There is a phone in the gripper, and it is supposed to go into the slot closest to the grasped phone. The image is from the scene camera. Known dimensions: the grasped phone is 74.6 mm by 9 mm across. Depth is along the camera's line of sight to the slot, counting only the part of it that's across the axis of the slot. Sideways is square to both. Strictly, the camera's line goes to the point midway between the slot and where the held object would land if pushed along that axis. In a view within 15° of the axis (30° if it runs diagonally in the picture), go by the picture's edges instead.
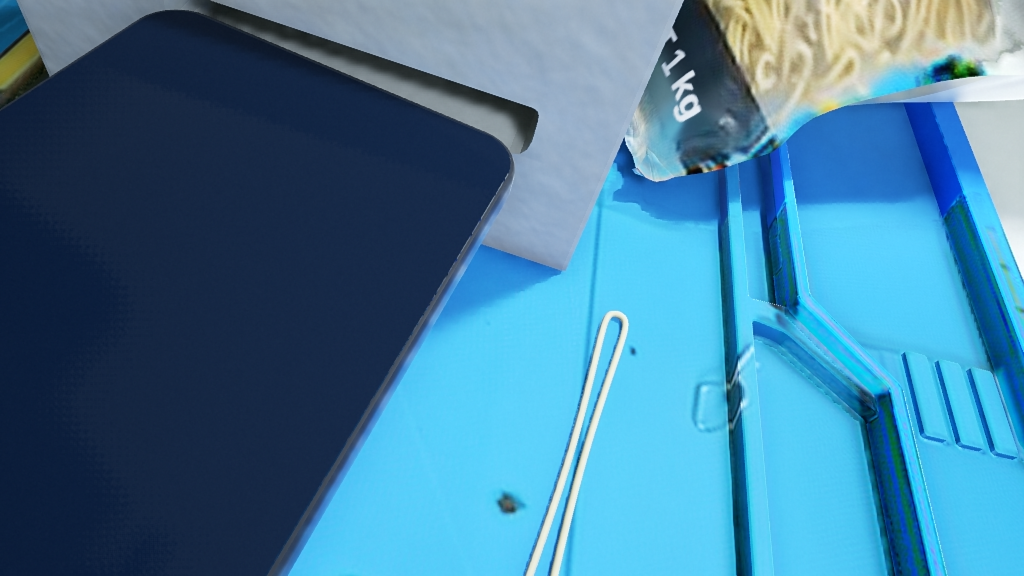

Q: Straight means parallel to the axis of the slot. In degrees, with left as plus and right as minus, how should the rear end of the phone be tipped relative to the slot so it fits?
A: -7°

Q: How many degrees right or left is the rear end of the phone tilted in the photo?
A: 7° left.

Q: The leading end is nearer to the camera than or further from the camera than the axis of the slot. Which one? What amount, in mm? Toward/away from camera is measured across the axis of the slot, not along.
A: Nearer, 6.0 mm

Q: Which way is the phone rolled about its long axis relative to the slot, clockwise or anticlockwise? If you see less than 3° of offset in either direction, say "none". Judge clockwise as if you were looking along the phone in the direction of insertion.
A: none

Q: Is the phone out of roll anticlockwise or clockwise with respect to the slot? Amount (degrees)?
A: 0°
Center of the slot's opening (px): (350, 74)
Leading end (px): (345, 88)
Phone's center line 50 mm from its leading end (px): (167, 268)
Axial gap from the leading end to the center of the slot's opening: 10.1 mm
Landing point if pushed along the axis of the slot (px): (365, 58)
